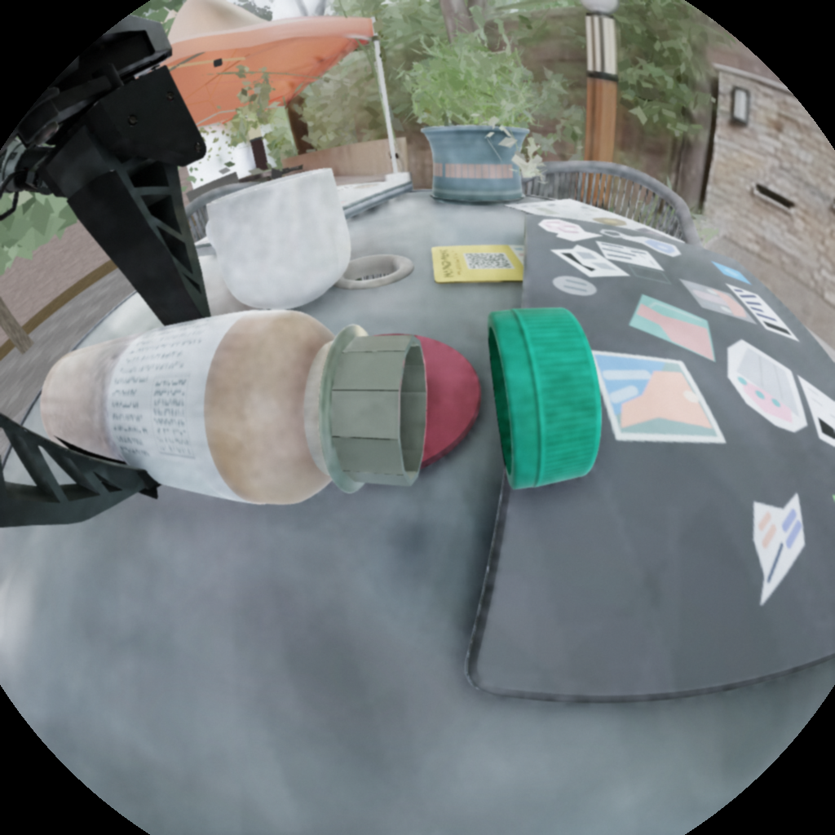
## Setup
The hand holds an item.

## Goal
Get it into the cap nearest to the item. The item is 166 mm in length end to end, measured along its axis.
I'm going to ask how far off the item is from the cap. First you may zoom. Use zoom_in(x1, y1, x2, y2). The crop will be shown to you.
zoom_in(100, 130, 590, 620)
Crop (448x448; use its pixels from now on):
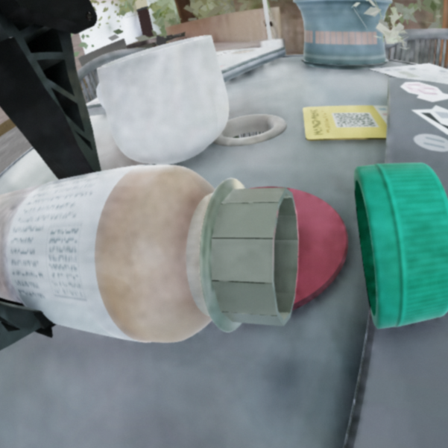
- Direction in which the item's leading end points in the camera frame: [0.98, 0.03, -0.18]
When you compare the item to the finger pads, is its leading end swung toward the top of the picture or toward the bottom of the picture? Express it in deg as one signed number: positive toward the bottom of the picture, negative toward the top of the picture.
-1
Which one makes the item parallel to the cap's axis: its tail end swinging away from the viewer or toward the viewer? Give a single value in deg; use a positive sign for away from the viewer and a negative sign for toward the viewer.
-1
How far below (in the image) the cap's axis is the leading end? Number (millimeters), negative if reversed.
0
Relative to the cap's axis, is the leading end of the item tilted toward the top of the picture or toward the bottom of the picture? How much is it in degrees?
Down, 9 degrees
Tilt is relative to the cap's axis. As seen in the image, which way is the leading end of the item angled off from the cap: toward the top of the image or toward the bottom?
bottom
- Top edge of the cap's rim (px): x=355, y=181
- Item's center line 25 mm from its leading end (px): x=199, y=254
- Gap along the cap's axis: 20 mm
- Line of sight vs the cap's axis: 86 degrees
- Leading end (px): x=288, y=256
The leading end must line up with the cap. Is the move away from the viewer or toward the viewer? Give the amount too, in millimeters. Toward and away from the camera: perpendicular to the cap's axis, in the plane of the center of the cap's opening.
Hard to tell from this view: probably between 4 mm toward and 10 mm away. A closer look or another angle would help.
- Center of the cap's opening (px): x=365, y=248
